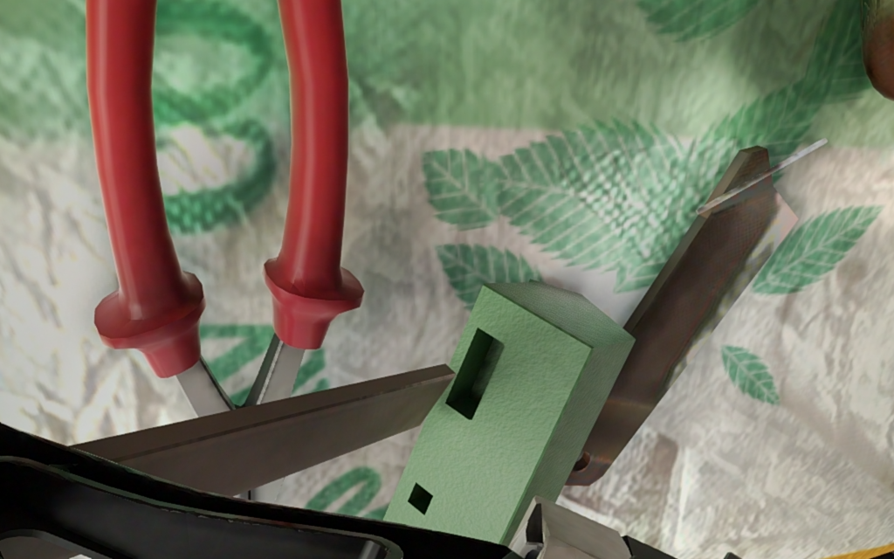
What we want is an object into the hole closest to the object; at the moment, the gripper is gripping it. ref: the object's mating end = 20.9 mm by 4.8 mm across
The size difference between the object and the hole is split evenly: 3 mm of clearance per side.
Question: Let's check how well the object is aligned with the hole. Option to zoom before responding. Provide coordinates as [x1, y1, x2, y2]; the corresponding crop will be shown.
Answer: [140, 169, 530, 559]
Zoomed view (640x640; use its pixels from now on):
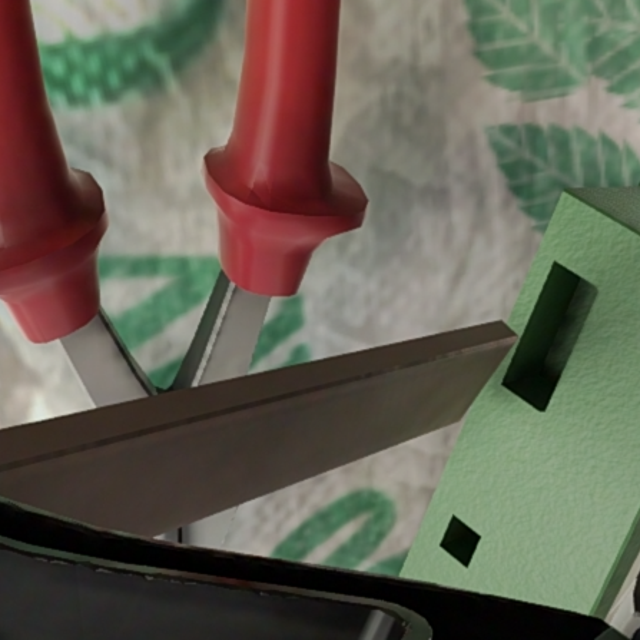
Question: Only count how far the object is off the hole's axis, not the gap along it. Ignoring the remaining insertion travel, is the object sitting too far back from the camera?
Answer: Yes.
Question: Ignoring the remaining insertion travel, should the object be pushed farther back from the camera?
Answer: No.
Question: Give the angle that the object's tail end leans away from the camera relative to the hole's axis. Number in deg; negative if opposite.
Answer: -6
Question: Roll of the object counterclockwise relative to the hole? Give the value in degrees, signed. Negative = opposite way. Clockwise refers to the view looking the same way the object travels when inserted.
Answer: -11
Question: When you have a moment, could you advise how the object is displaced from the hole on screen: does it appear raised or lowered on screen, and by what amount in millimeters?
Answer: Lowered, 3.3 mm
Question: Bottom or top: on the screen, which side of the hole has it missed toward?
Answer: bottom
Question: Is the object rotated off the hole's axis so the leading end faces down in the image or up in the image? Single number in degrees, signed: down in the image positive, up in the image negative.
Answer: -2
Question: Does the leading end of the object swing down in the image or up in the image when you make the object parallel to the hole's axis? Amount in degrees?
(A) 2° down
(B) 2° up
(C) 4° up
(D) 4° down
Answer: A
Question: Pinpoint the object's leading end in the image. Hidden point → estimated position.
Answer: [480, 371]
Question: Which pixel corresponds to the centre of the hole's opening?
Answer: [549, 337]
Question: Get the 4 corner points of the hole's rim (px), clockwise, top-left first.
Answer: [554, 260], [600, 288], [543, 415], [500, 384]
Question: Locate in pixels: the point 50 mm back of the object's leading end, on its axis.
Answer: [318, 421]
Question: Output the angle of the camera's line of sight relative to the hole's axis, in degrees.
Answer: 32°
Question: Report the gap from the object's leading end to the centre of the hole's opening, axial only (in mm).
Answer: 11.7 mm
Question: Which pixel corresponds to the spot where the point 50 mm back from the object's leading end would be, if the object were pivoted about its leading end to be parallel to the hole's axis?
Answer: [288, 416]
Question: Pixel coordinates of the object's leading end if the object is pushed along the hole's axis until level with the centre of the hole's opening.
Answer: [516, 363]
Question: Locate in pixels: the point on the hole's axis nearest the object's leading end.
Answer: [514, 345]
